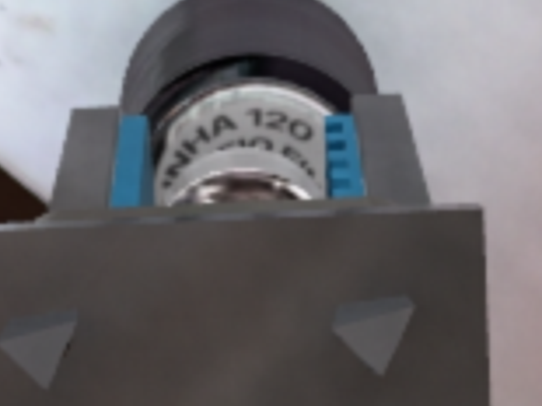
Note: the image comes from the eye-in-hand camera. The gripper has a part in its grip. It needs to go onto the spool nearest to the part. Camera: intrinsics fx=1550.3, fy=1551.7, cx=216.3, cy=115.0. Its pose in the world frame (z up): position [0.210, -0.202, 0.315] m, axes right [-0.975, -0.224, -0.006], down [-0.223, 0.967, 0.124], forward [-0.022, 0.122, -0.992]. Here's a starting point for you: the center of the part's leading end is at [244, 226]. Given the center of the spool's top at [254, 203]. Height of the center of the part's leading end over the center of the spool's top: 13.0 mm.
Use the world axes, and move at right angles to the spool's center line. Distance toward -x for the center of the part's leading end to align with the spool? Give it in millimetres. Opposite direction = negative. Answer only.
1

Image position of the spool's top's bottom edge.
[254, 323]

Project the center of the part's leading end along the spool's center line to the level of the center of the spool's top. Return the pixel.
[243, 207]

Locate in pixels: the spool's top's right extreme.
[377, 203]

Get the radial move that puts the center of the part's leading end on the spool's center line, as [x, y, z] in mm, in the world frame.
[-1.4, -0.8, 0.0]

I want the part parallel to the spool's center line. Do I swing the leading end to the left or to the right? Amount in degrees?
Unclear from this view: somewhere between 12.0° left and 16.0° right. I'd look again from closer, or from another side.

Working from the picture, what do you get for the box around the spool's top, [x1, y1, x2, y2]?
[132, 81, 377, 323]

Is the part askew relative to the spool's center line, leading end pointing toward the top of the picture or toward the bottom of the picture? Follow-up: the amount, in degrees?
Can't tell exactly from this view: somewhere between 23.0° up and 5.0° down. I'd look again from closer, or from another side.

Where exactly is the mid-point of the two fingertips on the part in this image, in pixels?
[240, 187]

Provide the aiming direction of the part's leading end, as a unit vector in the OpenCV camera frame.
[0.02, -0.32, 0.95]

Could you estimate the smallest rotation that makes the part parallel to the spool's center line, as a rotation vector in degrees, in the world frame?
[12, 2, 0]
